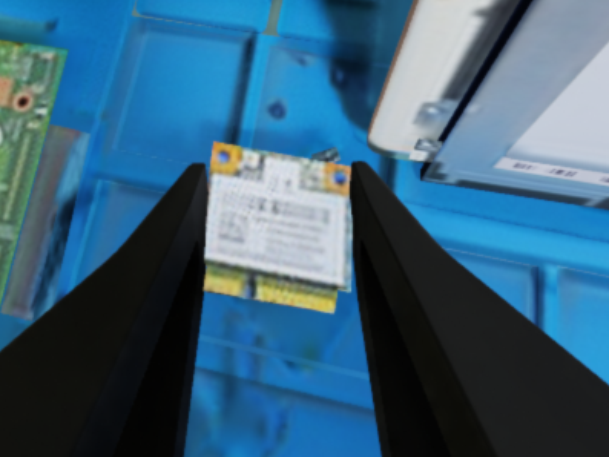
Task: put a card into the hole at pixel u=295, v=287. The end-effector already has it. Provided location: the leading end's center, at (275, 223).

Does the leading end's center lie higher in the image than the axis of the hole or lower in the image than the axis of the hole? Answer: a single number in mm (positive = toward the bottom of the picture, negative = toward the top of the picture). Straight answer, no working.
-15

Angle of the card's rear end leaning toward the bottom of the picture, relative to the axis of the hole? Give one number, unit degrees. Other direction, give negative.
-14

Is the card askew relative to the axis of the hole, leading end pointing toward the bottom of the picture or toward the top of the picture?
down

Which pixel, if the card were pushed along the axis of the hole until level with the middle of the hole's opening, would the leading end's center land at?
(282, 220)

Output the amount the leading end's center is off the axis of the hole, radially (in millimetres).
15

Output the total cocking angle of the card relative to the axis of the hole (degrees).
14
